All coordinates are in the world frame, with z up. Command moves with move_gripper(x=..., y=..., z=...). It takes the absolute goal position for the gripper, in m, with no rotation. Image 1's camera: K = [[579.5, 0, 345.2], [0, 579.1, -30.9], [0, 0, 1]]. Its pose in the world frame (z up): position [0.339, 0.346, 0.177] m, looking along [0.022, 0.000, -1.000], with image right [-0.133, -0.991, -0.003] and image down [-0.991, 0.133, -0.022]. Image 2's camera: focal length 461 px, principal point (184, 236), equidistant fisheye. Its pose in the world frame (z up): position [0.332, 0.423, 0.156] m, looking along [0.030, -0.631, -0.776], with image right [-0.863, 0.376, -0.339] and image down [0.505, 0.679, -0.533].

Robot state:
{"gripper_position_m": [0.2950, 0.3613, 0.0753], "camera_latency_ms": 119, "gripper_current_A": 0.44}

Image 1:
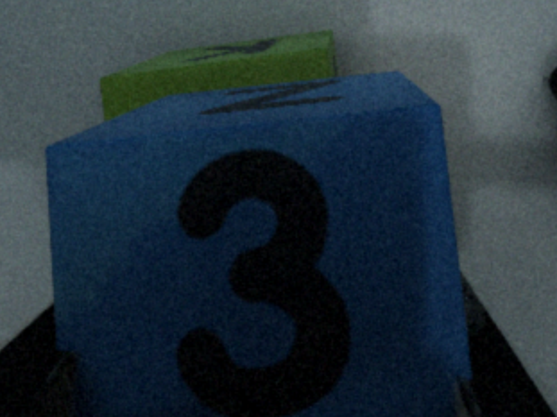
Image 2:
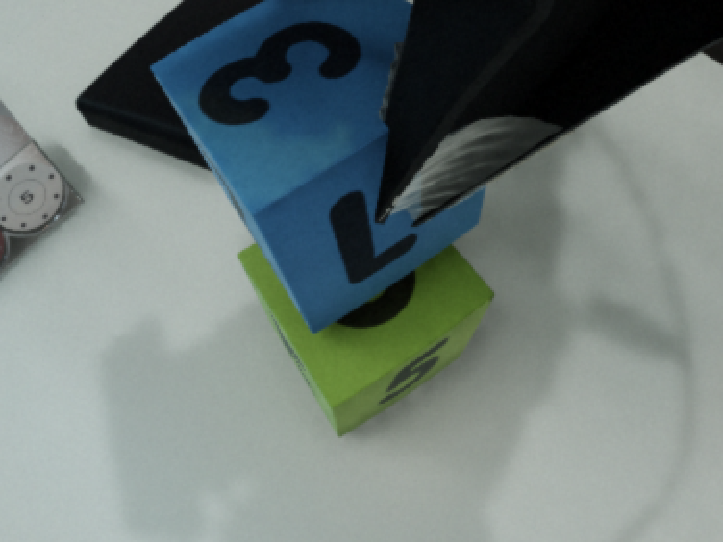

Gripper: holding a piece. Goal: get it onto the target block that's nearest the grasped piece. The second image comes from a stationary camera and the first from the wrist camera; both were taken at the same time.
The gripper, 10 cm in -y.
move_gripper(x=0.2950, y=0.2613, z=0.0753)
